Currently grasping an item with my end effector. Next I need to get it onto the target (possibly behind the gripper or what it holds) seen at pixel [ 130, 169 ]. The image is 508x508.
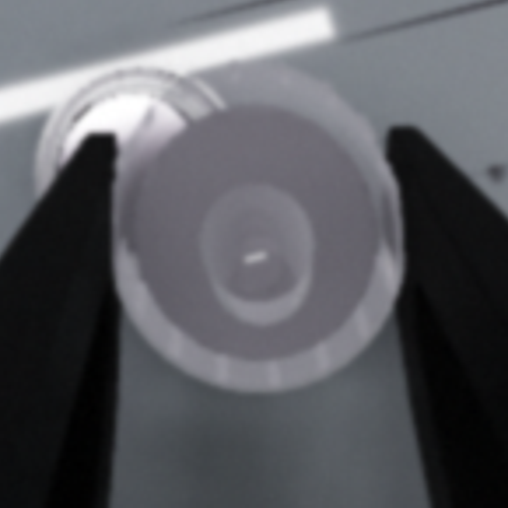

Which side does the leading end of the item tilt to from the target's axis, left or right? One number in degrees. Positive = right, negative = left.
-1.0
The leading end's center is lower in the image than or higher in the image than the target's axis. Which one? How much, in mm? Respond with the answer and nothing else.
3.9 mm lower
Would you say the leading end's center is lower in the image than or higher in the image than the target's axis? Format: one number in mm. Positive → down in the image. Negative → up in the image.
3.9
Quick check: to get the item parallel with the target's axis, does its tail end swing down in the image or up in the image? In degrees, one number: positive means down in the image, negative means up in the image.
-18.3
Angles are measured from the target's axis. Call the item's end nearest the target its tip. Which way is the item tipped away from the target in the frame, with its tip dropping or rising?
rising
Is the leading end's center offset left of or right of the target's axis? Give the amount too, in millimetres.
15.6 mm right
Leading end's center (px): [251, 199]
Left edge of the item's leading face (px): [110, 200]
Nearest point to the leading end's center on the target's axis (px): [111, 162]
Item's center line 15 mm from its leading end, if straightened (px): [253, 197]
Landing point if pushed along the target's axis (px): [248, 201]
